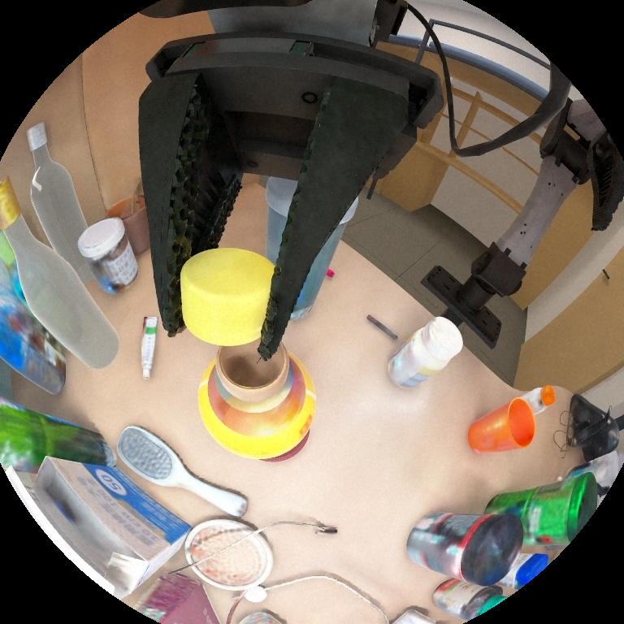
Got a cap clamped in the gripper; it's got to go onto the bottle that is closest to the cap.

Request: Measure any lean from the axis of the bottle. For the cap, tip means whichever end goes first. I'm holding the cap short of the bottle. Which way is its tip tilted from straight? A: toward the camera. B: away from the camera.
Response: A

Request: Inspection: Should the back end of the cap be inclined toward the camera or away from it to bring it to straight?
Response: The back end should be inclined 14° toward the camera.

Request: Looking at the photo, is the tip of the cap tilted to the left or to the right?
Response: To the left.

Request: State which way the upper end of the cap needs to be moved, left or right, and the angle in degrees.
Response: Left, 9 degrees

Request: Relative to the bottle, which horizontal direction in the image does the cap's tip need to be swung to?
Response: Right

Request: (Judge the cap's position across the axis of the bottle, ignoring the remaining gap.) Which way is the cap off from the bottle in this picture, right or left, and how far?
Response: Left, 5.7 mm

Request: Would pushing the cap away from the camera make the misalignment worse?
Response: Yes

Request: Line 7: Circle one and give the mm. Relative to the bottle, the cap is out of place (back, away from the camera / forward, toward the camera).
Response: Back, away from the camera, 12.2 mm

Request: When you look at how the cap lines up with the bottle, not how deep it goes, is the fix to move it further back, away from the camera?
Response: No
